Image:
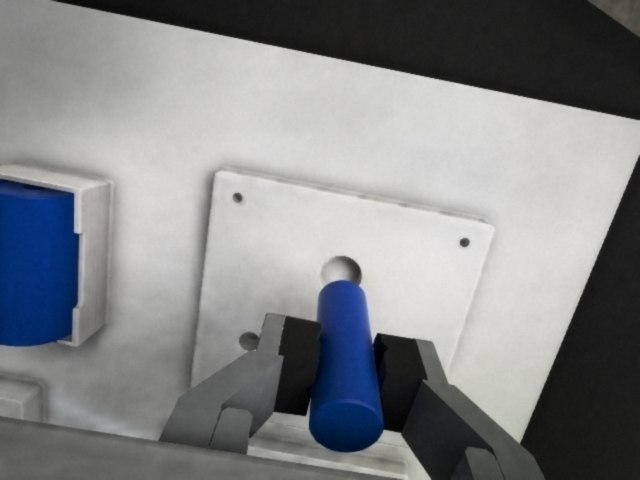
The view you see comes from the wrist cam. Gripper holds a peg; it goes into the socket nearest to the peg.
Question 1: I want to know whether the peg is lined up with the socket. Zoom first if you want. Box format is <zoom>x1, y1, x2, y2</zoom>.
<zoom>200, 220, 450, 470</zoom>
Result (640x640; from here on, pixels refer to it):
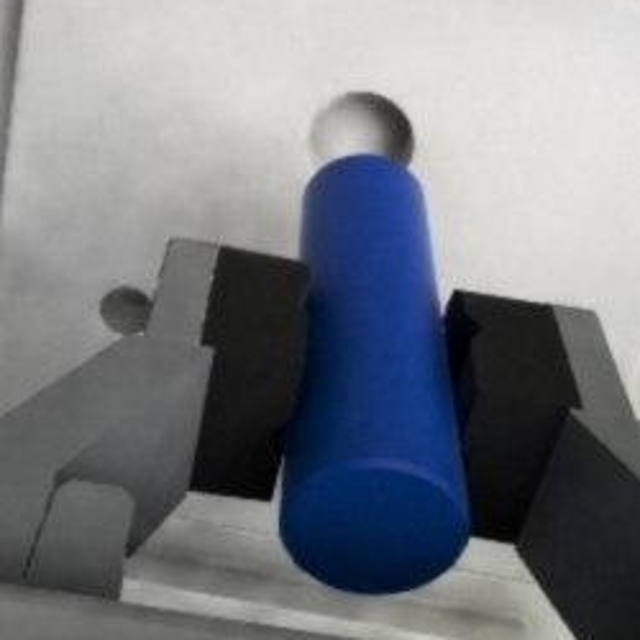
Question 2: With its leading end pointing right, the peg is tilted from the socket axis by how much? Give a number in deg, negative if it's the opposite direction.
1
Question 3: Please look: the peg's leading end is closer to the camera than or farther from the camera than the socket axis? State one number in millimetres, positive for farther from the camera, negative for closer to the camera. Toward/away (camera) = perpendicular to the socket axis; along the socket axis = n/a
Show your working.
Leading end at [363, 206], socket at [359, 143]
Gap along the axis ≈ 29.5 mm
Pushed straight in, it lands at [359, 127]
Its miss has a component of 16.4 px closer to the camera
Scale that way ≈ 5.92 px/mm
Offset = 16.4 / 5.92 = 2.8 mm
=> -2.8
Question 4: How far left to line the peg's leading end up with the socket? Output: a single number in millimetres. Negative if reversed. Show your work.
Leading end at [363, 206], socket at [359, 143]
Gap along the axis ≈ 29.5 mm
Pushed straight in, it lands at [359, 127]
Its miss has a component of 1.2 px right
Scale that way ≈ 6.31 px/mm
Offset = 1.2 / 6.31 = 0.2 mm
=> 0.2
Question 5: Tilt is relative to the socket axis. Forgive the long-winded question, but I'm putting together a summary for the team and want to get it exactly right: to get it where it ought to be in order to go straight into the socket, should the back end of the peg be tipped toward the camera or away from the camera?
Toward
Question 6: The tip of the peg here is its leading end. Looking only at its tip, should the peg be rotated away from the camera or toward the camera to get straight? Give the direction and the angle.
Away from the camera, 9°
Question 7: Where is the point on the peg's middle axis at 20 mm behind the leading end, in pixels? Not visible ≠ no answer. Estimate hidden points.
[366, 306]
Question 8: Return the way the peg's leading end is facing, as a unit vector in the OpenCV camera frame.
[0.03, -0.41, 0.91]
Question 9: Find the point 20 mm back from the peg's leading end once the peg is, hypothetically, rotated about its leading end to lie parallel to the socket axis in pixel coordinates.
[367, 283]
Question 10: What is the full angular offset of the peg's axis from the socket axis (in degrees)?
9
